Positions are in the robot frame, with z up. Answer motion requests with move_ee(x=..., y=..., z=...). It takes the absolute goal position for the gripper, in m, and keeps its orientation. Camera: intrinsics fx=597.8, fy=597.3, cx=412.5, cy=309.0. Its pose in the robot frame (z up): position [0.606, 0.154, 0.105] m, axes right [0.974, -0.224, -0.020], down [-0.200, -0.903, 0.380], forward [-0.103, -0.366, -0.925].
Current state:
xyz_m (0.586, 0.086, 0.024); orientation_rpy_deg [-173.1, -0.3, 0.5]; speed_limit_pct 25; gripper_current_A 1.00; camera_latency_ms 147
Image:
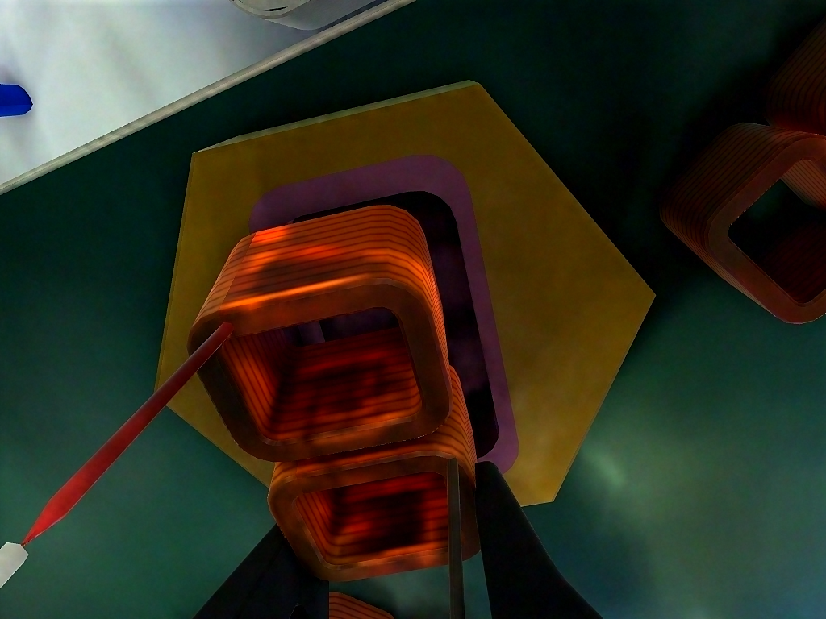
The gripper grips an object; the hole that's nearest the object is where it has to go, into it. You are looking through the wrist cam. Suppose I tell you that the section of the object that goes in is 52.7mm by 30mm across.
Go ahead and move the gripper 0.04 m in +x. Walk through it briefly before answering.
Now at (0.586, 0.086, 0.024)
Move by (0.040, 0.000, 0.000)
x: 0.586 + 0.040 = 0.626
y: 0.086 + 0.000 = 0.086
z: 0.024 + 0.000 = 0.024
So: move_ee(x=0.626, y=0.086, z=0.024)
